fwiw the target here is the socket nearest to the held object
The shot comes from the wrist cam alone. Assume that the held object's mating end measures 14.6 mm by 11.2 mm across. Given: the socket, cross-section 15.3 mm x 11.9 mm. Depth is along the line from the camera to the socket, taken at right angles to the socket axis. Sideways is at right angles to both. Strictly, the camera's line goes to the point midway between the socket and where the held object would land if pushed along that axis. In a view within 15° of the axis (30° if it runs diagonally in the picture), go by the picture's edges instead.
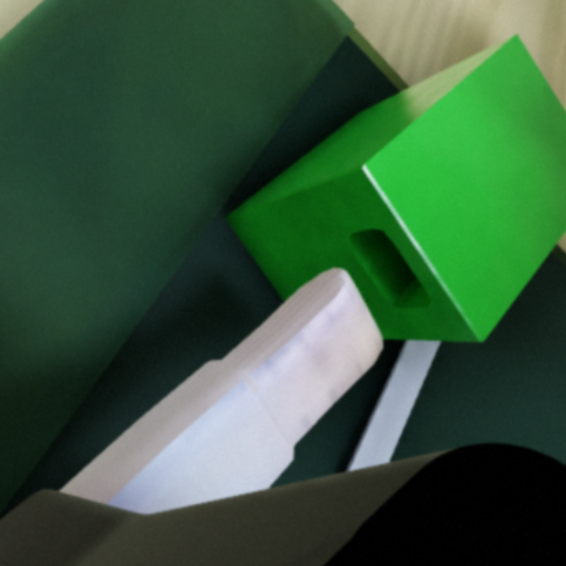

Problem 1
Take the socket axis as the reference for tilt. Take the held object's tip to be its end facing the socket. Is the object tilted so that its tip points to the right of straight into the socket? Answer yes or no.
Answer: yes
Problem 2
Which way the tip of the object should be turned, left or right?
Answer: It should be turned to the left.
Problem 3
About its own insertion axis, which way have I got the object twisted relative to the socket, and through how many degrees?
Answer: Clockwise, through 10 degrees.
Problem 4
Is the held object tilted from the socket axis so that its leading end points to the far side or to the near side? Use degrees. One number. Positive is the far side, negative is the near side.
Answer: -1
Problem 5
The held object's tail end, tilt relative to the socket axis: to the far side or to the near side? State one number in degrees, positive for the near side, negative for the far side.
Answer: -1
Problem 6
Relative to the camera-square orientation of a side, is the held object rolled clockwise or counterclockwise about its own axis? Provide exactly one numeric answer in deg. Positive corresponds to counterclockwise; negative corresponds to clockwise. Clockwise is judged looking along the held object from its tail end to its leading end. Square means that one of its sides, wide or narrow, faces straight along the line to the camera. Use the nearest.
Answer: -30
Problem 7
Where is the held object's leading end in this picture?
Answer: [357, 303]
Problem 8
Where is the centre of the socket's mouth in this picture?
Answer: [387, 269]
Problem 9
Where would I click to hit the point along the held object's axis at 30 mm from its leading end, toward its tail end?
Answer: [195, 461]
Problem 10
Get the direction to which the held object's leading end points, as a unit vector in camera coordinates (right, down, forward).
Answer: [0.68, -0.49, 0.55]
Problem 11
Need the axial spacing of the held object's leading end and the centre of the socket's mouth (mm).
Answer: 8.7 mm
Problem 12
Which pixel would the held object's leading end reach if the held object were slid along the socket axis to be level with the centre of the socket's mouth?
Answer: [393, 266]
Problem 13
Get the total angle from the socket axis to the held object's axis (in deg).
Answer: 2°
